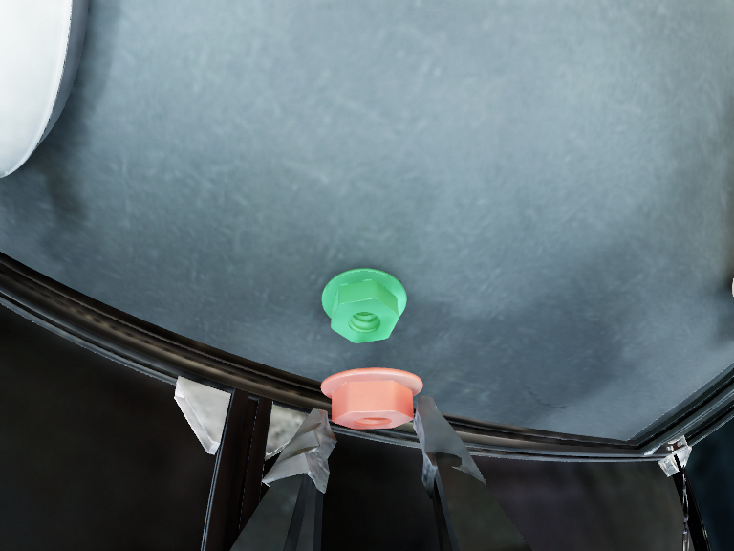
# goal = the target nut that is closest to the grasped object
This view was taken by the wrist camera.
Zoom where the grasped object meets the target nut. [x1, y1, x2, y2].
[260, 260, 460, 460]
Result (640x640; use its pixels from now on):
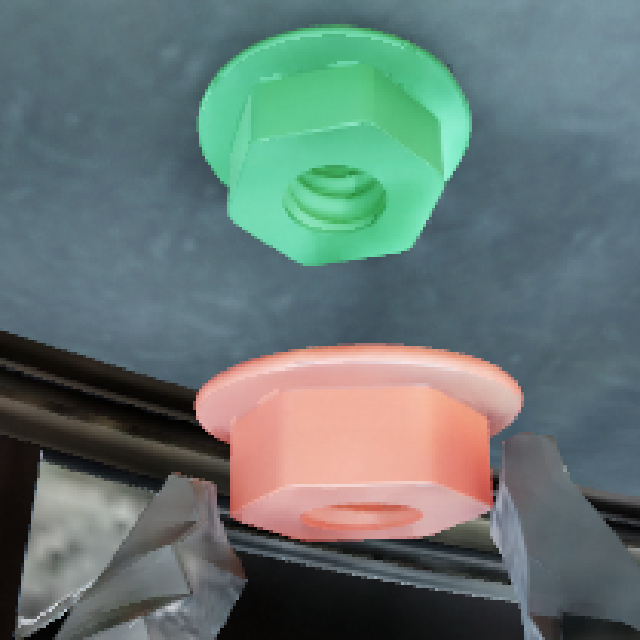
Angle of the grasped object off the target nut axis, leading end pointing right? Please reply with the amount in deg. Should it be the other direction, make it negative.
0
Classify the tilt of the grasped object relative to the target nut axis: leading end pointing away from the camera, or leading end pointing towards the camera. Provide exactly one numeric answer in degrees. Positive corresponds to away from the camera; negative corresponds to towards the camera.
-12
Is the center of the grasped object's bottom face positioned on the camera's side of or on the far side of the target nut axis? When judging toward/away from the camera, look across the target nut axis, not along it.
Far side
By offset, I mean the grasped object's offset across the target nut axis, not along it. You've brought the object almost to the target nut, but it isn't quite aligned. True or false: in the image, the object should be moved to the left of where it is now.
True
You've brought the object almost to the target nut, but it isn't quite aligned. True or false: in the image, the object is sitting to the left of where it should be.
False
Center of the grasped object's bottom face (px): (358, 401)
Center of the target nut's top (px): (334, 202)
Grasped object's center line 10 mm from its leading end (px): (360, 491)
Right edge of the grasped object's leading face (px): (519, 395)
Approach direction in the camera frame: [-0.01, -0.66, 0.75]
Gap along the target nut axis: 26 mm
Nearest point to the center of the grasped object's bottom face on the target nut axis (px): (335, 391)
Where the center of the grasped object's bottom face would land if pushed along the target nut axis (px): (354, 213)
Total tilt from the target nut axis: 12 degrees
